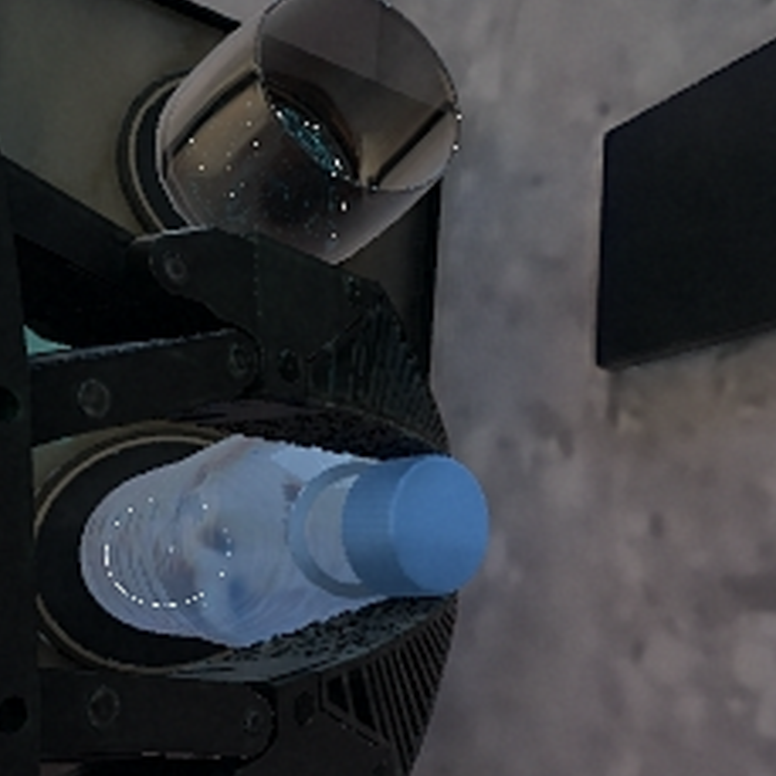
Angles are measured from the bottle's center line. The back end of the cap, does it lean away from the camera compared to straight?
Yes
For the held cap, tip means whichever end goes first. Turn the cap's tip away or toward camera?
away
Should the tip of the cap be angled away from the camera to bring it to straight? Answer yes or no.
yes
